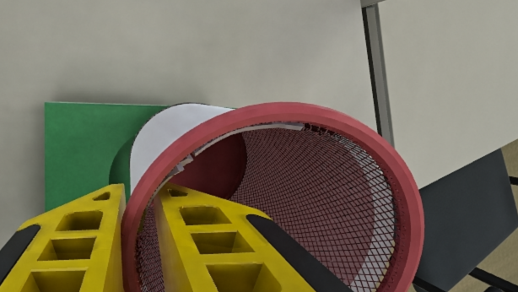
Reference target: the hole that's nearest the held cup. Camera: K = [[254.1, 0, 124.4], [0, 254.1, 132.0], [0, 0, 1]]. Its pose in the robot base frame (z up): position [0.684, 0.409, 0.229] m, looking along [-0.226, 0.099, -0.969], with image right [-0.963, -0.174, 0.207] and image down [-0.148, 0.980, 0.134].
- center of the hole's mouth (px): (161, 179)
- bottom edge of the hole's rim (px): (160, 228)
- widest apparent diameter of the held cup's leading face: 119 px
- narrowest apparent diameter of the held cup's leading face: 111 px
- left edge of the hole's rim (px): (108, 182)
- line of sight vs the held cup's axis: 22°
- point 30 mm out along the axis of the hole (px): (176, 192)
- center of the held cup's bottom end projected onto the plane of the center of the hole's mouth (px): (170, 152)

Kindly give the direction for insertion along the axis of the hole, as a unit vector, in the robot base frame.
[0.00, 0.00, -1.00]

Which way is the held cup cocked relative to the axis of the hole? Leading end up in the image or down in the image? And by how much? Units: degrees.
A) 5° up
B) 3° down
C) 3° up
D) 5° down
C

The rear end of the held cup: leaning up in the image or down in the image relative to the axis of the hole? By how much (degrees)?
3° down

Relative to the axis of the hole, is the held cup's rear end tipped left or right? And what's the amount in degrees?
11° left

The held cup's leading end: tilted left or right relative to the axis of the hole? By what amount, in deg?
11° right

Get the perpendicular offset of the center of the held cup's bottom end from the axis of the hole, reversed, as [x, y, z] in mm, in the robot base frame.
[3.5, 22.7, 0.0]

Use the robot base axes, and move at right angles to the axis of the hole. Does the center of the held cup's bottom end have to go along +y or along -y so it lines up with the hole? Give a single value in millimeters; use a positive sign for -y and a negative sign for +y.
-23

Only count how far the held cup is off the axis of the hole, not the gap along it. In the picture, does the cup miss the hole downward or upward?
It misses upward in the picture.

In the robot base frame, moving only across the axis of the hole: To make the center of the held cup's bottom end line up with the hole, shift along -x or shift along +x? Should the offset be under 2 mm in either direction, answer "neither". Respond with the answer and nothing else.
+x
